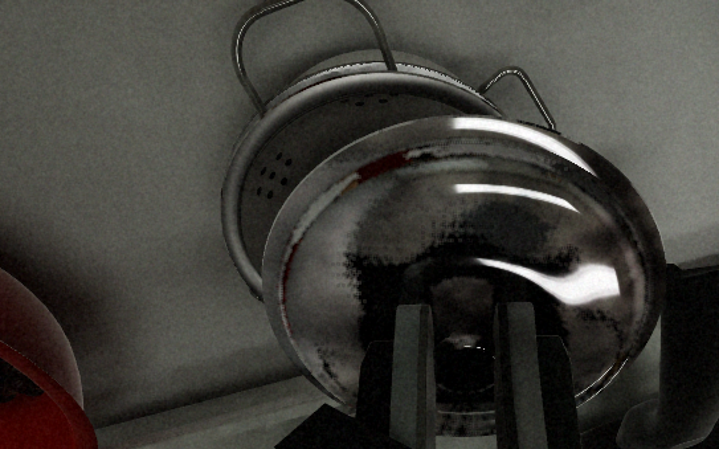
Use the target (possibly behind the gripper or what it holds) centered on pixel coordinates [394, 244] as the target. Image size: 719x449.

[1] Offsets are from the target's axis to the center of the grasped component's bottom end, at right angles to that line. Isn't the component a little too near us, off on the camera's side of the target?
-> Yes
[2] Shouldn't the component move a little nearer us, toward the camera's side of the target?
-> No
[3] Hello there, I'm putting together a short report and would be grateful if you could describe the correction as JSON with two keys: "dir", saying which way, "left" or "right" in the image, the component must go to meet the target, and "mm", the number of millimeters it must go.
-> {"dir": "left", "mm": 16}
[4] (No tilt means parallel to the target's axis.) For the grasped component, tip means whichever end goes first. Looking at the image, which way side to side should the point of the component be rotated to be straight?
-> Left
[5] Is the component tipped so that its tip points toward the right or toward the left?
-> Its tip points toward the right.
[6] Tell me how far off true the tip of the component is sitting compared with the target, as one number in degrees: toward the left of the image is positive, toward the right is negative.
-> -8°
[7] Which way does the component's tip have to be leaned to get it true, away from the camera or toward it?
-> Toward
